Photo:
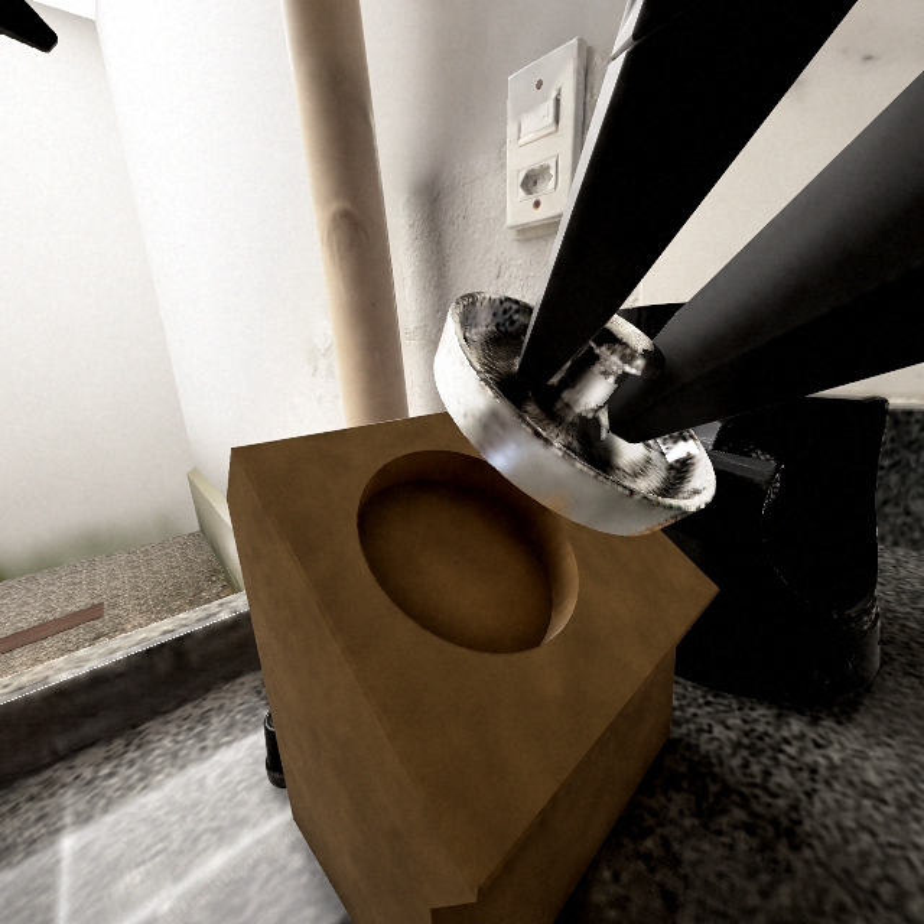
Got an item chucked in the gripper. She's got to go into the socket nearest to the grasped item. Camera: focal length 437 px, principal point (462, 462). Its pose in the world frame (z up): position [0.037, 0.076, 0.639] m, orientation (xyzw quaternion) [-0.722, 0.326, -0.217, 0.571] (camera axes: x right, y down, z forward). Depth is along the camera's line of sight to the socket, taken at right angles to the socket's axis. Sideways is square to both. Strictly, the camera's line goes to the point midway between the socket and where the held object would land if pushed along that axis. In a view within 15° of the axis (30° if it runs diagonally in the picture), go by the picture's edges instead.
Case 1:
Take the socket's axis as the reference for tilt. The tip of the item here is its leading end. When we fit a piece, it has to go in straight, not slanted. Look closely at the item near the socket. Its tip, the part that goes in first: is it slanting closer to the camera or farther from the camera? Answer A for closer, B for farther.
A
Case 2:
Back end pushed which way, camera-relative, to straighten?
Toward the camera.
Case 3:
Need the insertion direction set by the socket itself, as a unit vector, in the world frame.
[0.00, 0.61, -0.79]
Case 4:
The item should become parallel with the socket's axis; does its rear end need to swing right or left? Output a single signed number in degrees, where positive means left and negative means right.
4
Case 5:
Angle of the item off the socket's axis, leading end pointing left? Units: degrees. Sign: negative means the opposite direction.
4
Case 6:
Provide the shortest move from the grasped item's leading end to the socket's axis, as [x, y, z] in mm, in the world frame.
[-0.1, 0.3, 0.2]
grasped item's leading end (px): (556, 422)
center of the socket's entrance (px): (475, 534)
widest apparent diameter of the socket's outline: 244 px
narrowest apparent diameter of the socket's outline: 176 px
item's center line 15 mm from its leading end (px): (622, 343)
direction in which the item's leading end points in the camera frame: [-0.47, 0.66, 0.58]
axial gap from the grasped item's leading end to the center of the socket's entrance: 30.0 mm
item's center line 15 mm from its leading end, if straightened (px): (614, 339)
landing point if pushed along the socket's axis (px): (476, 535)
